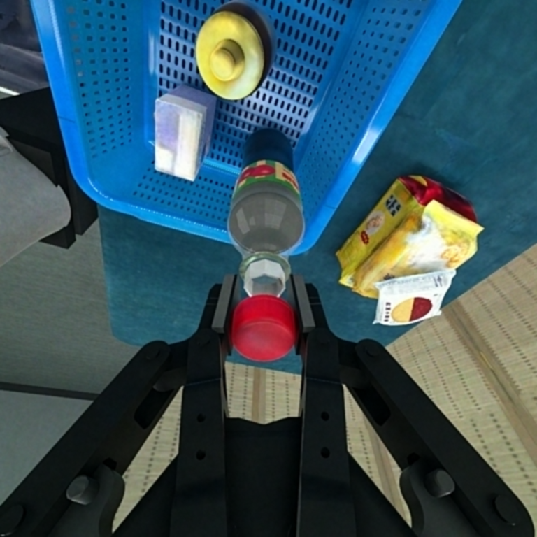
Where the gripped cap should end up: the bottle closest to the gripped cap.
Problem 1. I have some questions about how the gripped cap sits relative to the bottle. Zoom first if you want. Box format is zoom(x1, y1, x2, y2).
zoom(180, 210, 350, 380)
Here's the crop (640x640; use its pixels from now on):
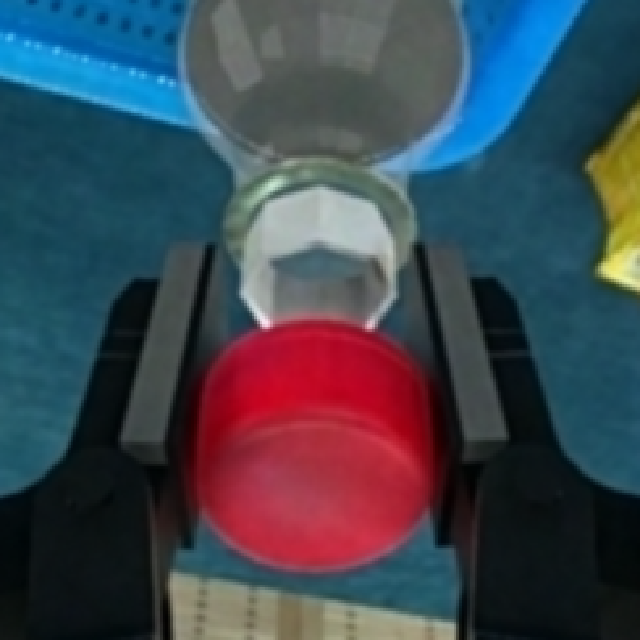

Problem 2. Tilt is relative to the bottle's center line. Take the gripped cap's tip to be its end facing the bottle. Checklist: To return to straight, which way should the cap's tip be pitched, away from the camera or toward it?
The tip should be pitched 12.7° toward the camera.

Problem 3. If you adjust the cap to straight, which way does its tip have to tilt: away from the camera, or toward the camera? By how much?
Toward the camera, 12.7 degrees

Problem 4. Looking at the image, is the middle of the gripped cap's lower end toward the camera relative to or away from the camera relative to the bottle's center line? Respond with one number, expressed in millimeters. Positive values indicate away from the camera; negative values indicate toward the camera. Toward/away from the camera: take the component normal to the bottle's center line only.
-7.1

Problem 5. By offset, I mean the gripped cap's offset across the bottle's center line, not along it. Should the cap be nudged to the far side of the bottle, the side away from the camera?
Yes

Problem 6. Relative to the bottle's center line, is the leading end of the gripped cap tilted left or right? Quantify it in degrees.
Left, 0.8 degrees

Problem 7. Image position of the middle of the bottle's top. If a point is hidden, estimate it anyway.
(318, 294)

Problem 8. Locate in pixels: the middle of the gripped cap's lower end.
(315, 407)

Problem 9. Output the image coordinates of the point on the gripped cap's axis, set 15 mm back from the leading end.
(315, 493)

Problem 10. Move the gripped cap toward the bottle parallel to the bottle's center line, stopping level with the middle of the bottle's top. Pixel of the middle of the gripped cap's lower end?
(318, 264)

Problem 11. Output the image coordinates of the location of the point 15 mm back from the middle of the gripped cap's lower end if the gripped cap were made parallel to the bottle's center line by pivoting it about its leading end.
(312, 509)
